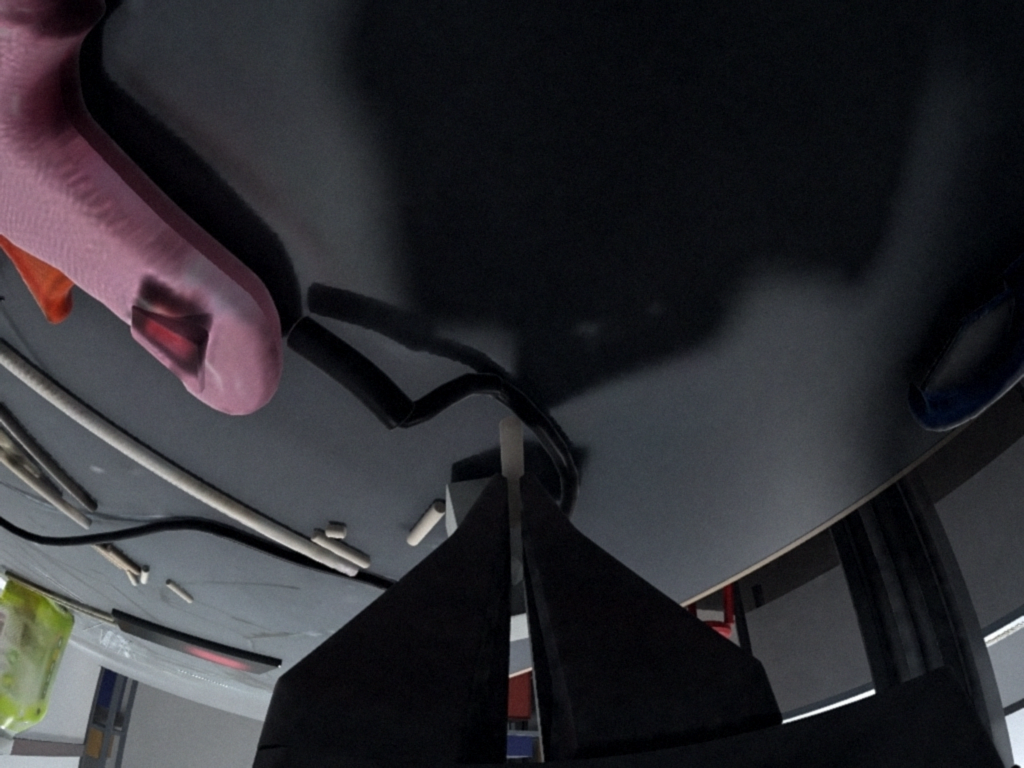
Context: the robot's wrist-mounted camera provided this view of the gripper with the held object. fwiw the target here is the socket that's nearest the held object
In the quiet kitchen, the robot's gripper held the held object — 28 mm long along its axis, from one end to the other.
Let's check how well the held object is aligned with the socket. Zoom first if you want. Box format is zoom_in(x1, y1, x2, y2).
zoom_in(360, 390, 640, 670)
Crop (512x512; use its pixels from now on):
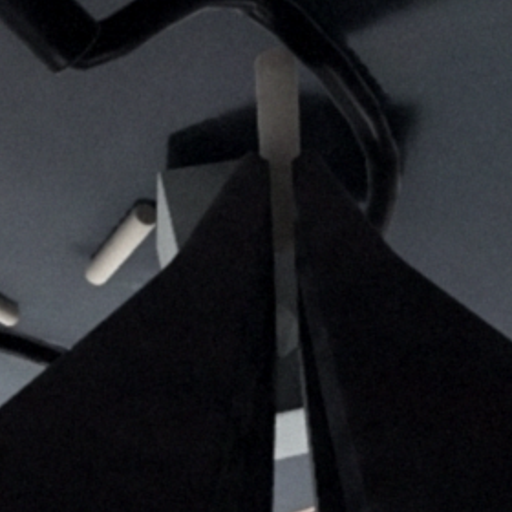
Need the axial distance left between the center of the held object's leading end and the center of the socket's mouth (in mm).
19.5 mm
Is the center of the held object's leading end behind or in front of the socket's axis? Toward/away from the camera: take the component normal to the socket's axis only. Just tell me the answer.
behind
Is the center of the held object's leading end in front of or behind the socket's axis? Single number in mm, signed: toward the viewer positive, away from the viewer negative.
-3.5
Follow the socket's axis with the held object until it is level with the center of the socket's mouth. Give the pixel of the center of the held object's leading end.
(267, 307)
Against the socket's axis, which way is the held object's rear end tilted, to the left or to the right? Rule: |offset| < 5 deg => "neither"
left
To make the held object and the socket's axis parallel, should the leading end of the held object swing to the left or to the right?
left
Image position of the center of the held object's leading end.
(283, 243)
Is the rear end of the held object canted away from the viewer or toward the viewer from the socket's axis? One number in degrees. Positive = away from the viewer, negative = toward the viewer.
+15.4
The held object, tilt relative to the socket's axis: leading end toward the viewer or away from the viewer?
toward
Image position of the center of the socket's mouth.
(267, 330)
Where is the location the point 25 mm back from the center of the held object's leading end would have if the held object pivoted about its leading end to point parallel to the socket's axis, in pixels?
(312, 129)
